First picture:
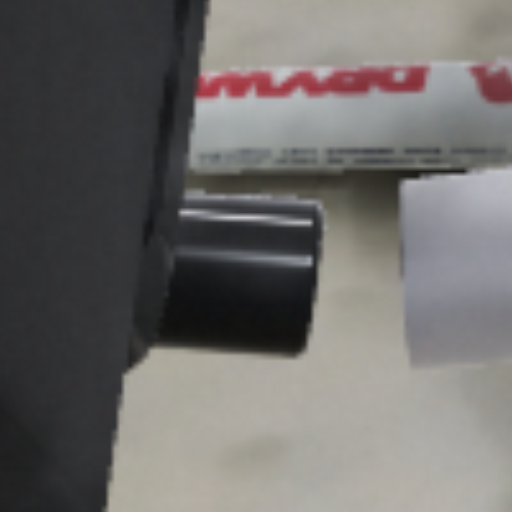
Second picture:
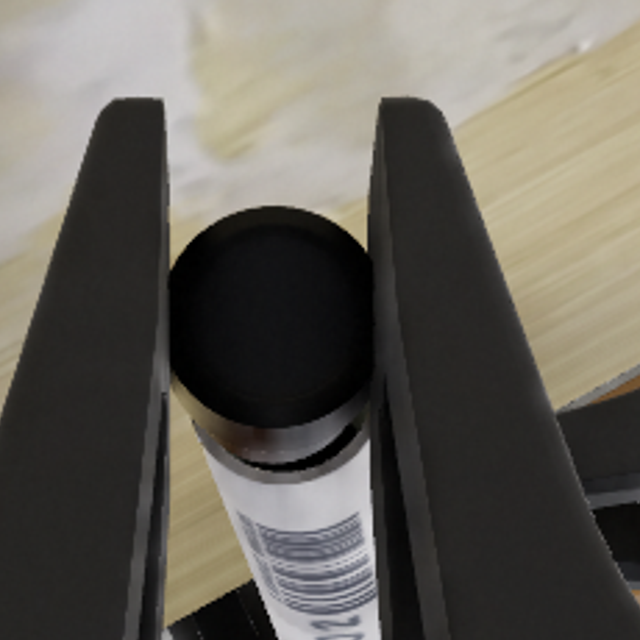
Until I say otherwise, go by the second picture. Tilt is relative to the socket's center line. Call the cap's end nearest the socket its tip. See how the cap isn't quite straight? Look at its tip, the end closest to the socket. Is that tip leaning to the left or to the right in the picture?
Left

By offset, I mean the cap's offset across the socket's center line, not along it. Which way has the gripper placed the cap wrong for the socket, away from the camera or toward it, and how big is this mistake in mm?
Toward the camera, 1.4 mm.

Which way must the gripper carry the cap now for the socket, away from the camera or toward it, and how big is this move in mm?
Away from the camera, 1.4 mm.

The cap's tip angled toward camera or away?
away

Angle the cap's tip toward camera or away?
toward
